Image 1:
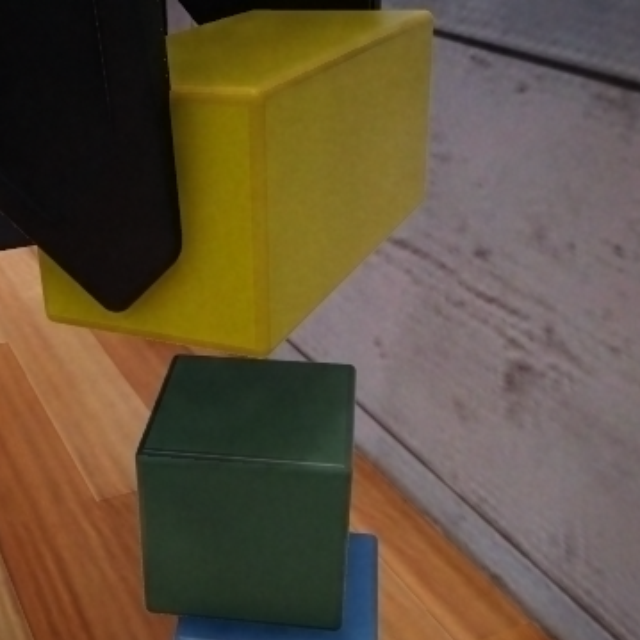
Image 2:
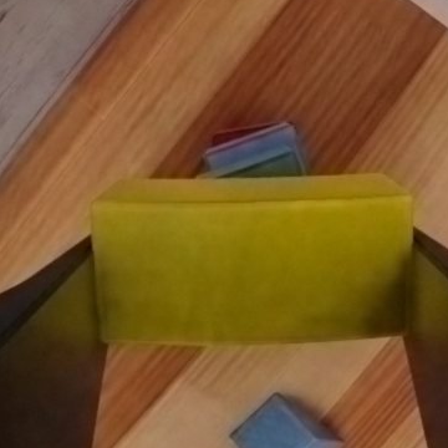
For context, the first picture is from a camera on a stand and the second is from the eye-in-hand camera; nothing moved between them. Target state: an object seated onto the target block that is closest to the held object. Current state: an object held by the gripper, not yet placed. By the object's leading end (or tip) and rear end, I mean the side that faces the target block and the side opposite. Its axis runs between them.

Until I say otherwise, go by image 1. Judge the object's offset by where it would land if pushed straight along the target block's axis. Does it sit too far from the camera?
Yes.
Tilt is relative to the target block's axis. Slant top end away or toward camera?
toward
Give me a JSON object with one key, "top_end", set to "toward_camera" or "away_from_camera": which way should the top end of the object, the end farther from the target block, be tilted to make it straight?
{"top_end": "toward_camera"}
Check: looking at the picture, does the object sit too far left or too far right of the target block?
Too far right
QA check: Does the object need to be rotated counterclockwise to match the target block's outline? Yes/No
Yes
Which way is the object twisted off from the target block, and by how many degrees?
Clockwise, 19°
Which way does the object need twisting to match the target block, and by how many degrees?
Counterclockwise, 19°
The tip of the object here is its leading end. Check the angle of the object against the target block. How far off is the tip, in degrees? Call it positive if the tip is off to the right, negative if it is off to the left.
+2°
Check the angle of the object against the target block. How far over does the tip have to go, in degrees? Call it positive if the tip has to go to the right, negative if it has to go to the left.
-2°
